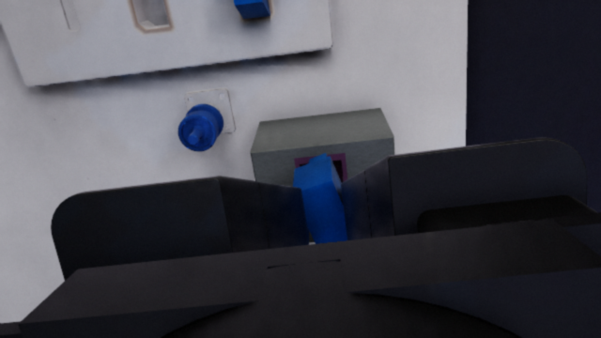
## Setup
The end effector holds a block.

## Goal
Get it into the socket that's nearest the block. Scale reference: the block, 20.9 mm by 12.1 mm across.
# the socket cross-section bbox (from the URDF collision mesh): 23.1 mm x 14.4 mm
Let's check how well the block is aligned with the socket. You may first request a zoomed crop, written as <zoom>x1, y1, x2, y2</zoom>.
<zoom>240, 100, 400, 260</zoom>
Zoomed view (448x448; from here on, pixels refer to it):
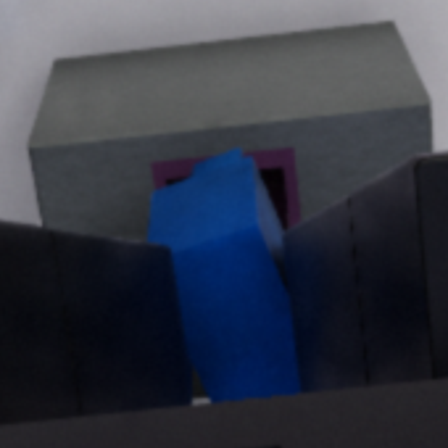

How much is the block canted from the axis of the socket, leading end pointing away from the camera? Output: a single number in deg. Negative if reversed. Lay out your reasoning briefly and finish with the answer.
If it were straight, the block would be seen about 25° from end-on
It's seen about 26° from end-on
Its back end leans 26 - 25 = 1° further from the camera, so its leading end points nearer to the camera
Answer: -1

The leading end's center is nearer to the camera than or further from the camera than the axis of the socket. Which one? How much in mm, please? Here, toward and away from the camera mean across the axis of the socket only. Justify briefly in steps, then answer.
Leading end at (234, 217), socket at (234, 258)
Gap along the axis ≈ 2.9 mm
Pushed straight in, it lands at (233, 207)
Its miss has a component of 50.6 px nearer to the camera
Scale that way ≈ 7.35 px/mm
Offset = 50.6 / 7.35 = 6.9 mm
Answer: 6.9 mm nearer

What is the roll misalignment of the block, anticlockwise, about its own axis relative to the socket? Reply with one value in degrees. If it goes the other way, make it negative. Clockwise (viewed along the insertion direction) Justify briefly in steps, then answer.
Across its leading end, its midline runs from (203, 228) to (265, 206)
Matched to the socket, that would run from (201, 221) to (267, 214)
So it's rolled about 15° anticlockwise
Answer: 15

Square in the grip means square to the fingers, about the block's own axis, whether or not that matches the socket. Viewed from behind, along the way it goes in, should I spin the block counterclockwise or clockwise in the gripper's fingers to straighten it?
clockwise

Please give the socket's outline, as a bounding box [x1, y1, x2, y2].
[165, 166, 300, 344]

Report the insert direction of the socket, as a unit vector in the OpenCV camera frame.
[0.02, -0.40, 0.92]

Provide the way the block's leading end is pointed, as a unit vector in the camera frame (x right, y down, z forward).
[0.03, -0.41, 0.91]

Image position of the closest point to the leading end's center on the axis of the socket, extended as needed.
(235, 269)

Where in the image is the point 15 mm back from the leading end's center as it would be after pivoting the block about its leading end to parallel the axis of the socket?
(237, 275)
